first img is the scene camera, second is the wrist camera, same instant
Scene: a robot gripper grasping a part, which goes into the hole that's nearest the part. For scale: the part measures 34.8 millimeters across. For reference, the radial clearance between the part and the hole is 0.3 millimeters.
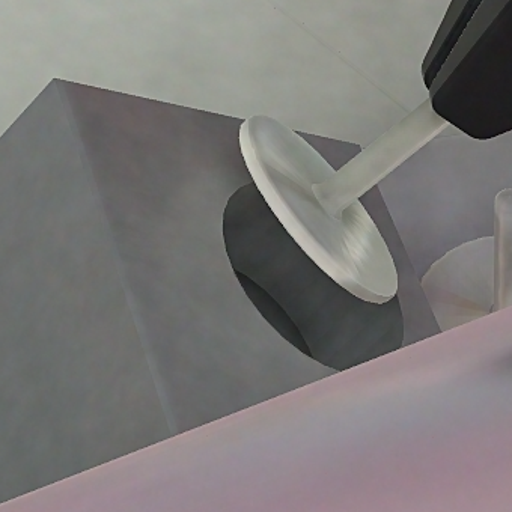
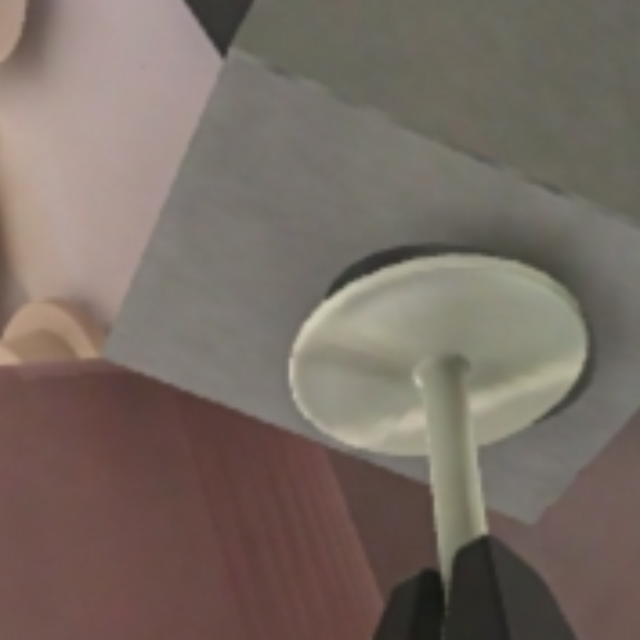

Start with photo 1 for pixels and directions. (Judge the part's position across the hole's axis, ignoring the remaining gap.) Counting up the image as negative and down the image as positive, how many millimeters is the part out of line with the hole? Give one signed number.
-7 mm
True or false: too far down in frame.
False
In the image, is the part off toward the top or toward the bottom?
Top
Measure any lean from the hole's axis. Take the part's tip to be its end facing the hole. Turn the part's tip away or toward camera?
away
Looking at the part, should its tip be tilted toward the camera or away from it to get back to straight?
away
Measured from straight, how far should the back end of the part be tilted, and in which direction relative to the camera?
16°, toward the camera
